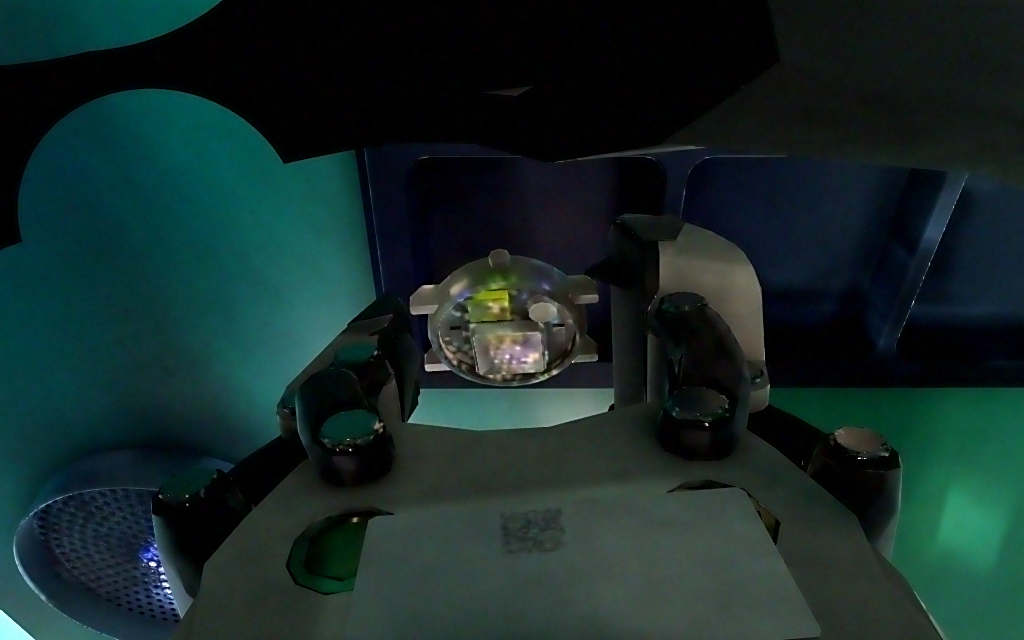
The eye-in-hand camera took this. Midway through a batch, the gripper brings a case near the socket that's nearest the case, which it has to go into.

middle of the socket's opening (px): [533, 269]
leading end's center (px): [507, 308]
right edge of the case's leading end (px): [582, 306]
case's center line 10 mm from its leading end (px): [507, 339]
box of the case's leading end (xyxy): [432, 251, 582, 357]
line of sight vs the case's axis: 45 degrees
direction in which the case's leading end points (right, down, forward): [-0.01, -0.72, 0.69]
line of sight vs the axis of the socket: 34 degrees
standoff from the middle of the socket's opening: 17.1 mm
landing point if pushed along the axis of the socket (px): [507, 269]

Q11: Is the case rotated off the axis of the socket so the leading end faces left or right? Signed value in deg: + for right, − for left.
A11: 0

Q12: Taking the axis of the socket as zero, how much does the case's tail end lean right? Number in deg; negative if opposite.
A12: 0

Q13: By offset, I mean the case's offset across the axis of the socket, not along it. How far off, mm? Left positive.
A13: 6.9 mm

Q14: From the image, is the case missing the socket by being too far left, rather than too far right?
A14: Yes

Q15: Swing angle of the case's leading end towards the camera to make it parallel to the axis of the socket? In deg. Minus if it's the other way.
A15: -8

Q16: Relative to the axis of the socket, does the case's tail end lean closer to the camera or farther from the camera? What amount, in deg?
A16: farther, 8 degrees
